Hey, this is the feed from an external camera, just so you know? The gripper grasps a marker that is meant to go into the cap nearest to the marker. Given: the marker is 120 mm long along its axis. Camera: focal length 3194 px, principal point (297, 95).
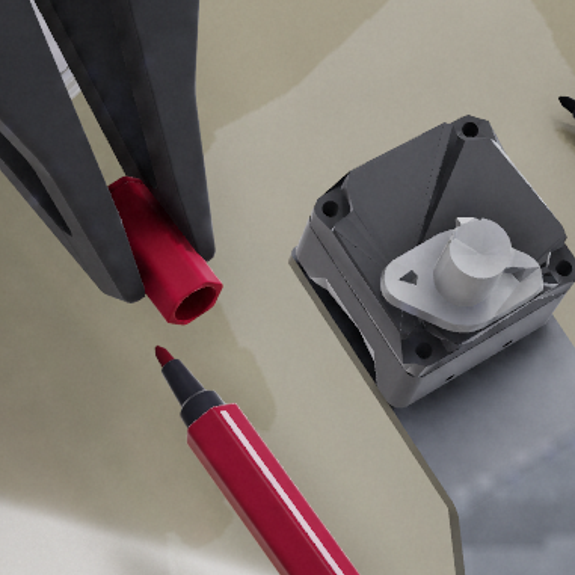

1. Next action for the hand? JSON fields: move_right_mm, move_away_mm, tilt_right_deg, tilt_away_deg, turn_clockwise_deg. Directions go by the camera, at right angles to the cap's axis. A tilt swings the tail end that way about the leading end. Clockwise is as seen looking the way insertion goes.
{"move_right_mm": 9.7, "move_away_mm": -0.8, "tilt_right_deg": 1, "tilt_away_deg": -1, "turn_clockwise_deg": 0}
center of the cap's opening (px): (195, 304)
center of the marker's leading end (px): (156, 345)
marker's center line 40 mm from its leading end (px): (283, 524)
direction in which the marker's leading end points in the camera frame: [-0.55, -0.70, 0.46]
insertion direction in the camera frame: [-0.56, -0.69, 0.46]
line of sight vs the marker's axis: 65°
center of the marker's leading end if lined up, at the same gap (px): (200, 310)
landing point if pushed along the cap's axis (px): (151, 339)
